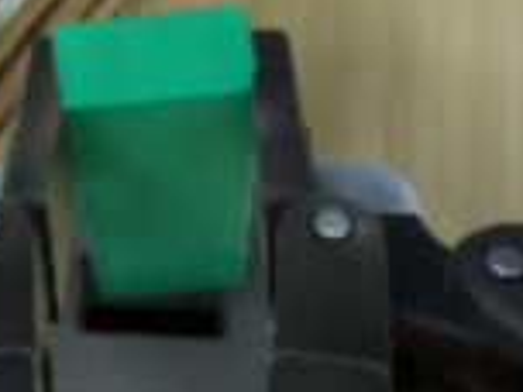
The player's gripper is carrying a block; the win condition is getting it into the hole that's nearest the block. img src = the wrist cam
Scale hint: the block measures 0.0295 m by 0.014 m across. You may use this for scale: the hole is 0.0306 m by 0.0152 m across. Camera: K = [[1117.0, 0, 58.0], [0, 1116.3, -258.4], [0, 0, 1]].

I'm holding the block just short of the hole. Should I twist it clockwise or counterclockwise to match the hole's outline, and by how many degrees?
Clockwise, 7 degrees.

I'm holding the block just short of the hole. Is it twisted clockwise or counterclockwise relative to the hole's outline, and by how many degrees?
Counterclockwise, 7 degrees.

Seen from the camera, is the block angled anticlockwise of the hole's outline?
Yes

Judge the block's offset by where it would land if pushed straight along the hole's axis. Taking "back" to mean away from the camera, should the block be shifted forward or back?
forward

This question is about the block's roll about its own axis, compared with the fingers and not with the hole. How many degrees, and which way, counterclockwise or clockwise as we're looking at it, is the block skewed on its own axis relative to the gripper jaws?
6 degrees counterclockwise

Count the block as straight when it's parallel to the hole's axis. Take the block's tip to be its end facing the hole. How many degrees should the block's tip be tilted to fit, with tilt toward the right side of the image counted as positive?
-2°

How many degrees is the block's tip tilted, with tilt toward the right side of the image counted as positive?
2°

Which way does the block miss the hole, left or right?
right

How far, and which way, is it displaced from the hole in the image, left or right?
3.3 mm right

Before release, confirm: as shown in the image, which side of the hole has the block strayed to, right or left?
Right
